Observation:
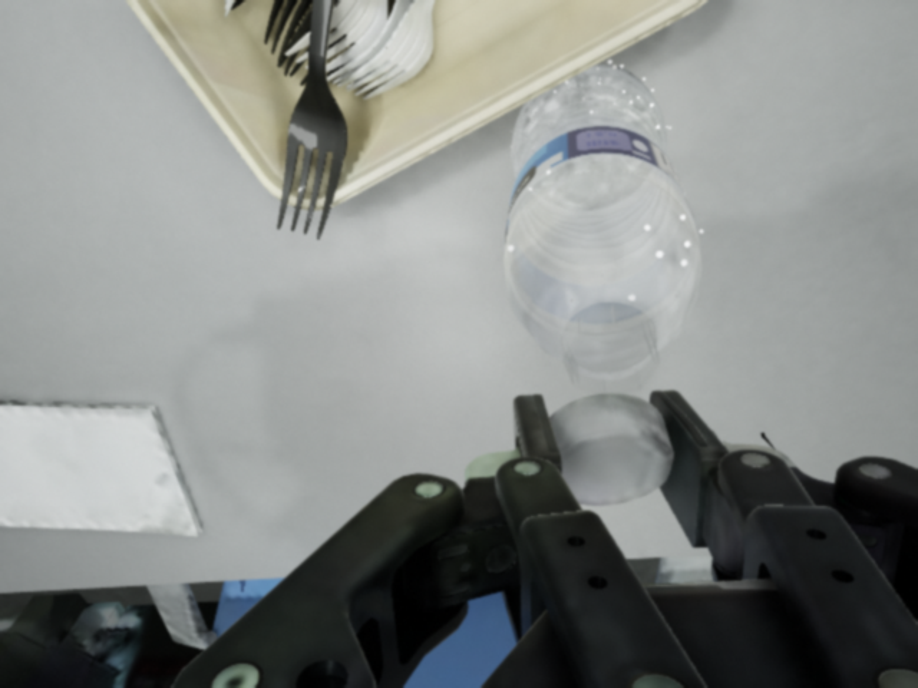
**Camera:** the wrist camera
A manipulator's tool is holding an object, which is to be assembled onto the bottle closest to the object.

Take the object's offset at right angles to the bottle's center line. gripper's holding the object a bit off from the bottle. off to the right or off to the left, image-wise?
to the left
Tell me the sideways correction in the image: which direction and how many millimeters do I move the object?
Right, 4 mm
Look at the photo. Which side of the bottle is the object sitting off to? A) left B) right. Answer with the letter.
A
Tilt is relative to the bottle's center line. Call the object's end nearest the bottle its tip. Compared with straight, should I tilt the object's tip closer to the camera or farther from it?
Farther from the camera.
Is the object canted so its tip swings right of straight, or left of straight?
Left
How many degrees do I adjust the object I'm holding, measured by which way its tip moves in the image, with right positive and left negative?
6°
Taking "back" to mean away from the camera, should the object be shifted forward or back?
forward
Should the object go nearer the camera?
Yes
